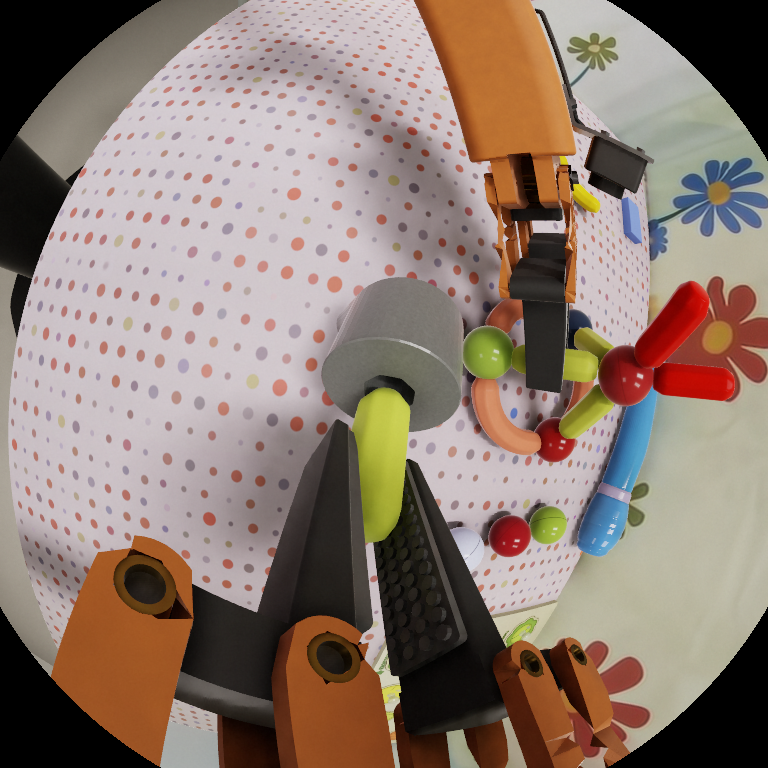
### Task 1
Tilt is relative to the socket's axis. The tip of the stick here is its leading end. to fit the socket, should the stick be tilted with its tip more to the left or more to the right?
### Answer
right
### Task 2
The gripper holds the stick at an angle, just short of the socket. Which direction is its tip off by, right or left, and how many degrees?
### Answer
Left, 2 degrees
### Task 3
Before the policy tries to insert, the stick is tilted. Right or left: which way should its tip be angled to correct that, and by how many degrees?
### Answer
Right, 2 degrees
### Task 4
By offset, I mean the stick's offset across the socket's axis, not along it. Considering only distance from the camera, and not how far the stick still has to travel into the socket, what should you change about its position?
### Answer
Move it closer to the camera
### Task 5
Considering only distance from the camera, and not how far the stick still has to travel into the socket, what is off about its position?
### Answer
It is too far from the camera
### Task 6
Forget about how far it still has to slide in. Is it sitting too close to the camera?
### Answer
No
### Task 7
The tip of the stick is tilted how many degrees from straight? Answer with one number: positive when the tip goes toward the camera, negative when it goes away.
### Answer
-13°
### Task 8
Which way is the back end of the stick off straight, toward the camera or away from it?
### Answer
Toward the camera, by 13°.
